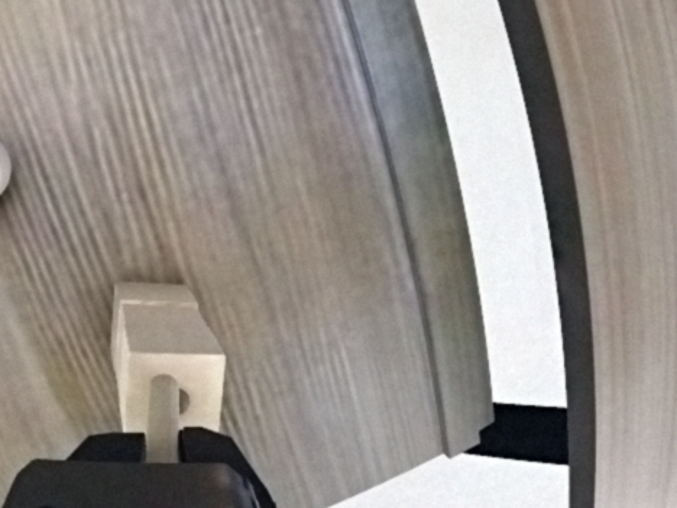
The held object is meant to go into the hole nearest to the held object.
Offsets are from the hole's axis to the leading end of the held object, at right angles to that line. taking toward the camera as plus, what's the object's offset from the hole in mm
+8 mm
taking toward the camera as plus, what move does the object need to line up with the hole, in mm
-8 mm
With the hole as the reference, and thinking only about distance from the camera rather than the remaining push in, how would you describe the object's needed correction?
Further from the camera
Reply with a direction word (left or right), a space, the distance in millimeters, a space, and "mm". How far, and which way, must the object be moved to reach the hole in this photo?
right 1 mm
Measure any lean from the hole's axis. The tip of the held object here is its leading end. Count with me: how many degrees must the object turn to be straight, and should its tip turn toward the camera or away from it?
3 degrees, away from the camera.
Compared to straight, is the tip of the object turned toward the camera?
Yes
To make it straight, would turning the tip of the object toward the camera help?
No
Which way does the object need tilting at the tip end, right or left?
Left
